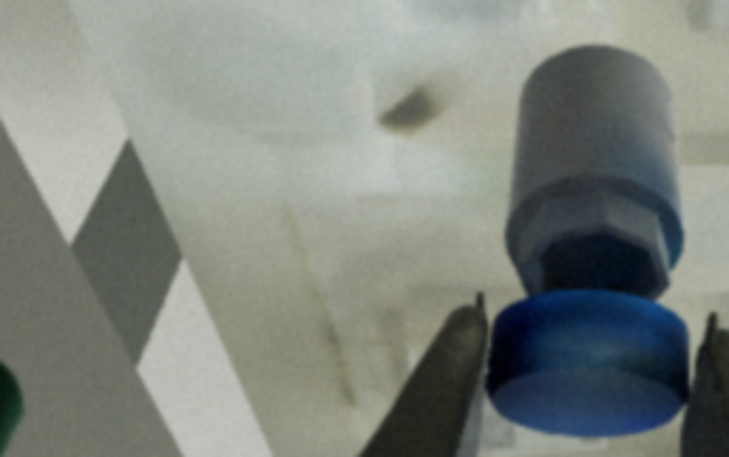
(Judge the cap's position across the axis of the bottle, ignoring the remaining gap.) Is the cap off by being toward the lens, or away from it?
Away from the lens, 3.2 mm.

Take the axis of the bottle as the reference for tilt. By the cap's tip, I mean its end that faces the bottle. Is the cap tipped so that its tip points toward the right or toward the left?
Its tip points toward the right.

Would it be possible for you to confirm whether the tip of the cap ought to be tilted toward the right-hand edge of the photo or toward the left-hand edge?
It ought to be tilted toward the left-hand edge.

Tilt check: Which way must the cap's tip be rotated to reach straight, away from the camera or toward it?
The tip must be rotated 15.9° away from the camera.

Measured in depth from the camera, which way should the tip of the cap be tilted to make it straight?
Away from the camera
